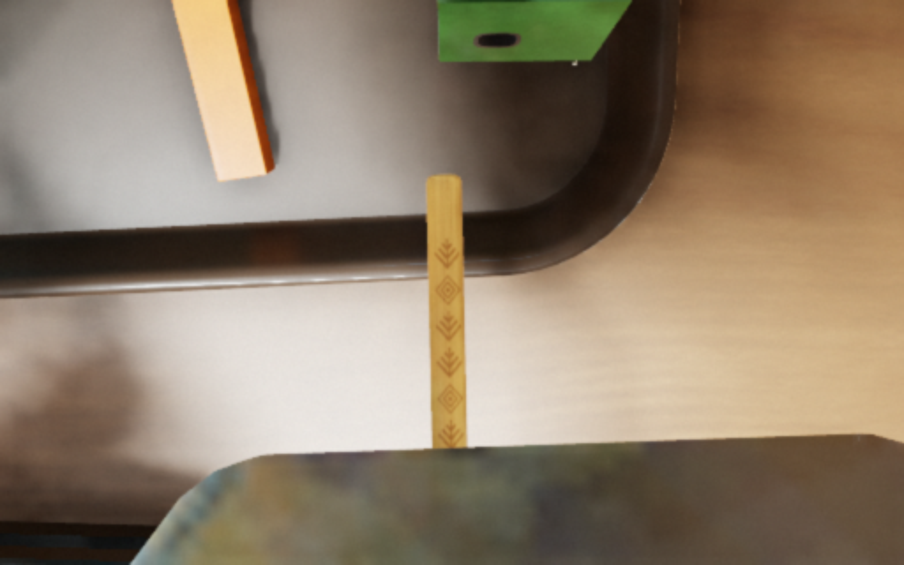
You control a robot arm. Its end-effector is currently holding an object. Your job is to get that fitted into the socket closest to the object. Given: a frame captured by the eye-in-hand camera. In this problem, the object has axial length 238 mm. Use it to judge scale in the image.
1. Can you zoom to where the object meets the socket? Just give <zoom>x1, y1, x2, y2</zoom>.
<zoom>280, 0, 680, 400</zoom>
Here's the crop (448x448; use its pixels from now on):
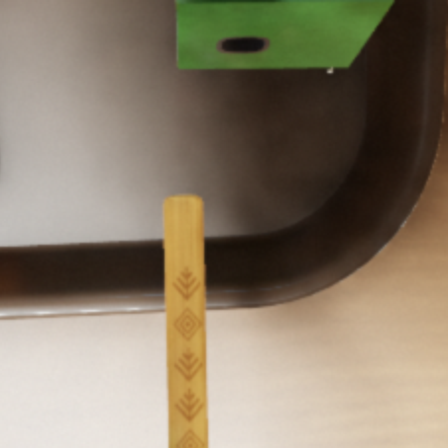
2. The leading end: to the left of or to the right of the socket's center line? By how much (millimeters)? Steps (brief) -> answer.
Leading end at (183, 196), socket at (243, 45)
Gap along the axis ≈ 27.4 mm
Pushed straight in, it lands at (180, 39)
Its miss has a component of 62.0 px left
Scale that way ≈ 5.68 px/mm
Offset = 62.0 / 5.68 = 10.9 mm
So: left, 10.9 mm
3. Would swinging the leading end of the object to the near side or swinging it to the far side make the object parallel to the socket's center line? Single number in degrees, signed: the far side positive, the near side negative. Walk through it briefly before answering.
If it were straight, the object would be seen about 82° from end-on
It's seen about 82° from end-on
Its tail end leans 82 - 82 = 0°
So: 0
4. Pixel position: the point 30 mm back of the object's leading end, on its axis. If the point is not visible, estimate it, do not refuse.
(186, 367)
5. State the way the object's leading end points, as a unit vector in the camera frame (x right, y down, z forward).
[-0.02, -1.00, 0.00]
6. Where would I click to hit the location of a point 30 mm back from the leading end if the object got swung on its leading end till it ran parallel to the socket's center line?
(185, 367)
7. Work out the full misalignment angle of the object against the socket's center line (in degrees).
1°
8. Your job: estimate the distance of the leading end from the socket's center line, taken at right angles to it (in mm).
11.7 mm
